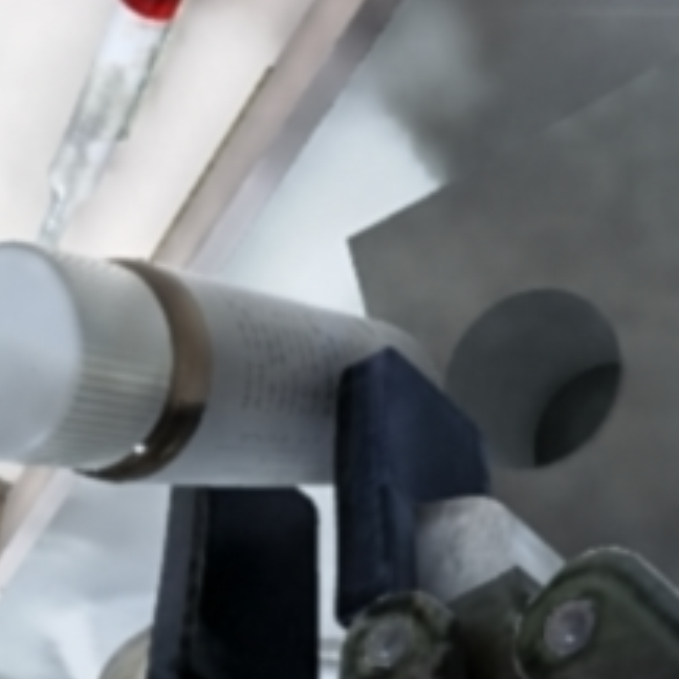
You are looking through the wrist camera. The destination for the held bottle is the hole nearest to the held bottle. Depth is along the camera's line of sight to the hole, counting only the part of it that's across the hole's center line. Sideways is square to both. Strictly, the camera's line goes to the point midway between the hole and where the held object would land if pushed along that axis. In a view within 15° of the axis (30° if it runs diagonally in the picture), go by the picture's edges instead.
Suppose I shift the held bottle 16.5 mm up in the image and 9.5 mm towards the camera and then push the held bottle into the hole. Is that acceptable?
Not yet. Tilt the held bottle's rear end 10° up in the image and 11° away from the camera, pivoting on its leading end. Then make that move, and guide it straight in.
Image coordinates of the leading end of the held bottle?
(371, 403)
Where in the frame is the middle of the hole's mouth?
(530, 377)
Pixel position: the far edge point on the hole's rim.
(463, 334)
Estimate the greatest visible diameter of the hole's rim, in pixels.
193 px
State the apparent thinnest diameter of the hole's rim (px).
164 px
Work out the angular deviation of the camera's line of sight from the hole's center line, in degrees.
30°
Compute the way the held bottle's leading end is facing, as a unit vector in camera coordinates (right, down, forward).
[0.48, 0.31, 0.82]
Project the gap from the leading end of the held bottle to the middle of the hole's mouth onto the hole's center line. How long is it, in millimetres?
17.0 mm
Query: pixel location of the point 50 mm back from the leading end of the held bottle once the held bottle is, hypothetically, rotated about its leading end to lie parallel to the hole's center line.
(155, 267)
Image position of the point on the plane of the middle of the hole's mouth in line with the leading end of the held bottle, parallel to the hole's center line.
(425, 435)
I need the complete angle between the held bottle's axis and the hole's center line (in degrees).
15°
